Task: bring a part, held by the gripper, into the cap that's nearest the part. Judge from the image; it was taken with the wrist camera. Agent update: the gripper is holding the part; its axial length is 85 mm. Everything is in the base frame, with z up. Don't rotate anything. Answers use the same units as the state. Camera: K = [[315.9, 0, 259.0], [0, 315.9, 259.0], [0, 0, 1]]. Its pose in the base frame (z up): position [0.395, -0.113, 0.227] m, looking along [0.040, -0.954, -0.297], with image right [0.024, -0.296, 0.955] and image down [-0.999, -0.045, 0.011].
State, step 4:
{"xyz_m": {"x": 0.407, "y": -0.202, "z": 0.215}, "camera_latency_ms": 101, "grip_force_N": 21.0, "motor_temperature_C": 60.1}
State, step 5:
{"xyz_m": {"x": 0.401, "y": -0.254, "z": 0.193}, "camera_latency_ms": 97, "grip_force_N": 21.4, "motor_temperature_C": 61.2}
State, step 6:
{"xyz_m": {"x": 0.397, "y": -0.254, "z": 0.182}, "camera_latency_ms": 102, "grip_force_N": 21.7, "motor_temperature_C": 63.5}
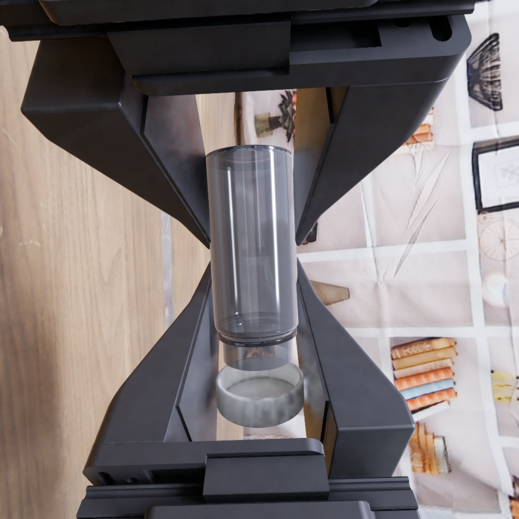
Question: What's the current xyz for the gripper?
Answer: {"x": 0.397, "y": -0.254, "z": 0.182}
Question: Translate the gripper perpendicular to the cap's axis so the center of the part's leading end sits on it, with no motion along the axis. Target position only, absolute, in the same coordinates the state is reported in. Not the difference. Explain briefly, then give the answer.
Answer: Now at {"x": 0.397, "y": -0.254, "z": 0.182}
Move by {"x": -0.002, "y": 0.009, "z": 0.003}
x: 0.397 - 0.002 = 0.395
y: -0.254 + 0.009 = -0.245
z: 0.182 + 0.003 = 0.185
So: {"x": 0.395, "y": -0.245, "z": 0.185}
